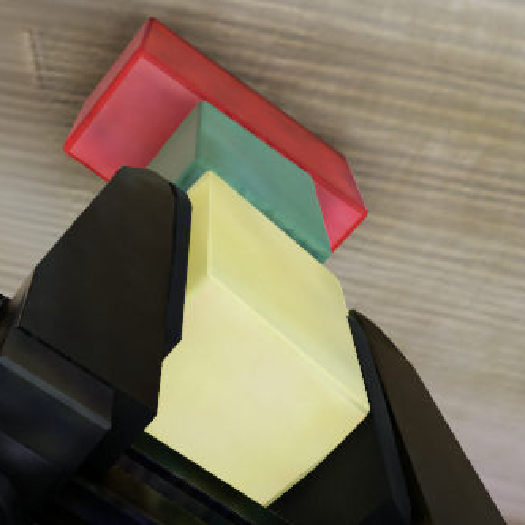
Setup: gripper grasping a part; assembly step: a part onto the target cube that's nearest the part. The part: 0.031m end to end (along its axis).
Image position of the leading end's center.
(215, 279)
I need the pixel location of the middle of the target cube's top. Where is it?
(215, 266)
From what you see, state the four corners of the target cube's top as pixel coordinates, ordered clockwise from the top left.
(197, 156), (336, 254), (231, 368), (99, 278)
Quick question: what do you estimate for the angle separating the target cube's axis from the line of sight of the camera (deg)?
32°
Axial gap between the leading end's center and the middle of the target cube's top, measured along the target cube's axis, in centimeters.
0.5 cm
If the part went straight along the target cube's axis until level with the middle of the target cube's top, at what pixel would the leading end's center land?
(215, 262)
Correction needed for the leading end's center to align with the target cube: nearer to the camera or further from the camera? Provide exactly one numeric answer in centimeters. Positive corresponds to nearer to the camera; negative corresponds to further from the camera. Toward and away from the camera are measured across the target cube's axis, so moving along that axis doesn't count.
-0.1
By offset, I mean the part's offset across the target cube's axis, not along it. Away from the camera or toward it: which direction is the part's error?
Toward the camera.
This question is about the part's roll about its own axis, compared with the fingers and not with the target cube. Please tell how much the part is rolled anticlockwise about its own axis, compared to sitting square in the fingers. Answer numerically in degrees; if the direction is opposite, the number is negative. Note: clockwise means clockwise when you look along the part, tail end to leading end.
-7
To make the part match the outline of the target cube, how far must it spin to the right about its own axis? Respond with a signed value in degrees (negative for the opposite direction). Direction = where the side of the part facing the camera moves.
-6
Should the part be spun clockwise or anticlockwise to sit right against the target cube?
anticlockwise
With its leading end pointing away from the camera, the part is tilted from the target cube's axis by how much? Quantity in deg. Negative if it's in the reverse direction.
0
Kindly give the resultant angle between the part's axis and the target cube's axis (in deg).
1°
